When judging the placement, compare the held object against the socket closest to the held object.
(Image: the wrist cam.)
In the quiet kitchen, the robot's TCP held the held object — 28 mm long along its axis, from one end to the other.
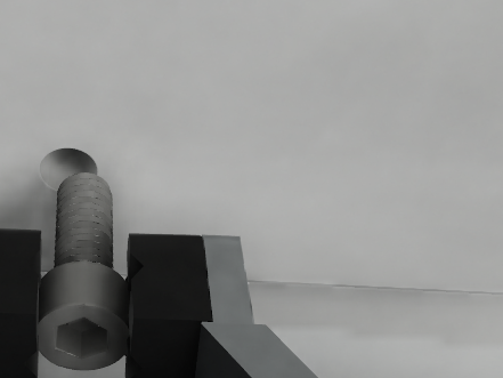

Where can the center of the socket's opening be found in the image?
(68, 171)
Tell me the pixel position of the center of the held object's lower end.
(84, 193)
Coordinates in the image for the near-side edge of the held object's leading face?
(86, 172)
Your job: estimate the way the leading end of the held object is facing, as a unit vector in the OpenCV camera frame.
[0.05, -0.57, 0.82]
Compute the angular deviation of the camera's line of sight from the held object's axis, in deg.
42°
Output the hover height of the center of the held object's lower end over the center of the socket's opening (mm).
9 mm
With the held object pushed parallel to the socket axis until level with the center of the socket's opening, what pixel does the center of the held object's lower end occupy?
(86, 156)
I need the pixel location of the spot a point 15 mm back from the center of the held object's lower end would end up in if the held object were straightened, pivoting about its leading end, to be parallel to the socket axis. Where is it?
(81, 264)
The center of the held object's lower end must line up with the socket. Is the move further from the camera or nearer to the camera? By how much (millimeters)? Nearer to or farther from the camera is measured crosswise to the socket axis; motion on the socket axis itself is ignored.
Further, 3 mm
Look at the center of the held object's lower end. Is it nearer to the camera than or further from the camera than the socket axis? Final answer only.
Nearer
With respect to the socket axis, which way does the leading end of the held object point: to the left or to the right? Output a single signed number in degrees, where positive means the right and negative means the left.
-1
